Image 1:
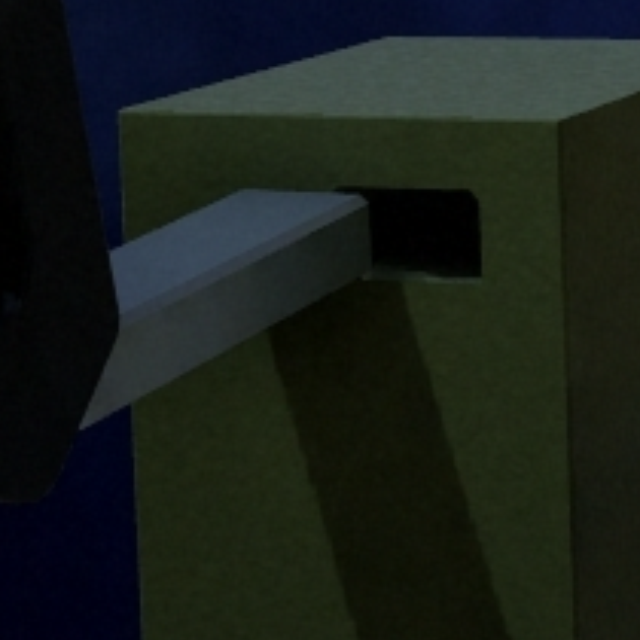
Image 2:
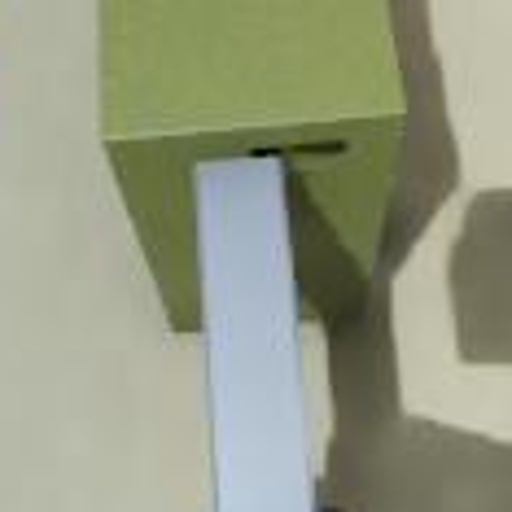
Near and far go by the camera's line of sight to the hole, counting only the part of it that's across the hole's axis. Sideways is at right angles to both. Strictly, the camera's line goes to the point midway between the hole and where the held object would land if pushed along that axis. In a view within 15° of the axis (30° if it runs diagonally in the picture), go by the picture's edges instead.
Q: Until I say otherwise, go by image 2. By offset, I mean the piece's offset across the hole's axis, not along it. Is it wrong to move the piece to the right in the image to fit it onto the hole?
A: No

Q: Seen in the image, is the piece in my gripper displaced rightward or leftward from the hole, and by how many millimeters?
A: Leftward, 8.3 mm

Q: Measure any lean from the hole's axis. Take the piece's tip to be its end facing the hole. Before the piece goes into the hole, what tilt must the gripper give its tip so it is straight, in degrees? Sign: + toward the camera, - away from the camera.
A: -3°
